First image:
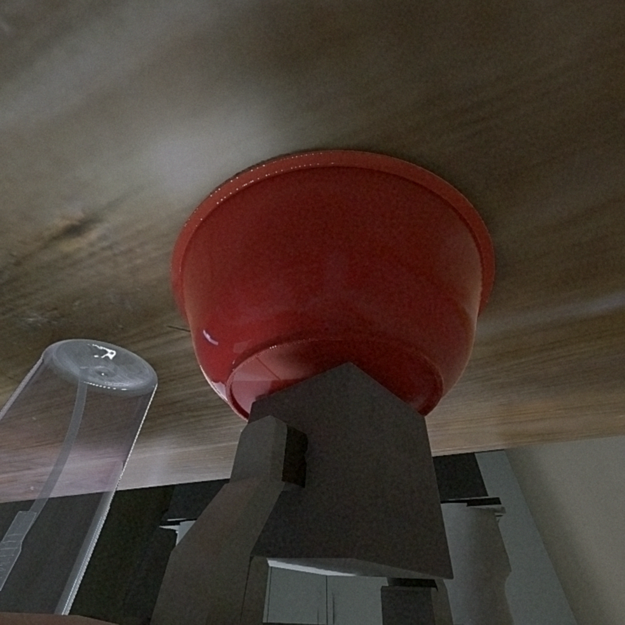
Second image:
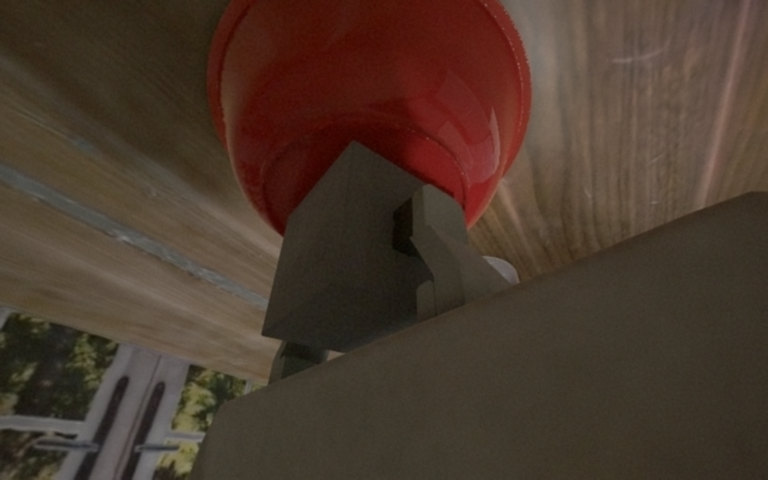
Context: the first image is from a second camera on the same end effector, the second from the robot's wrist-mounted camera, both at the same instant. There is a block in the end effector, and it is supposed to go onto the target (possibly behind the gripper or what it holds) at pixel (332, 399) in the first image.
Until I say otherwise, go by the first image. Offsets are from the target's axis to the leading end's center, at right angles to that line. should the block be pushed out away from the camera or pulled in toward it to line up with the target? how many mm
pulled in toward the camera, 3.8 mm
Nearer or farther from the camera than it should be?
farther
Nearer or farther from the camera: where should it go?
nearer
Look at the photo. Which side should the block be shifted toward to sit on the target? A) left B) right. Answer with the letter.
A
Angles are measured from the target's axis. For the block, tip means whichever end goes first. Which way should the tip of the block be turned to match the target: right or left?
Left
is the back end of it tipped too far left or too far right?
left
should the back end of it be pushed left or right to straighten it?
right
